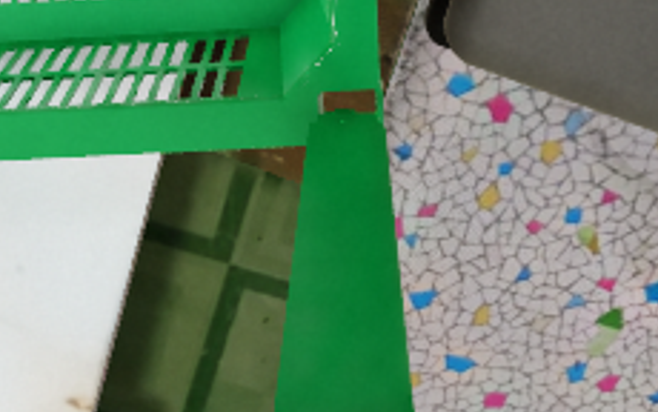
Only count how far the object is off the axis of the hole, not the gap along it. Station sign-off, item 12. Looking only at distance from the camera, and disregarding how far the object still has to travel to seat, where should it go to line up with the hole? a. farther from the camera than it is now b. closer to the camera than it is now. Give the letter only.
b
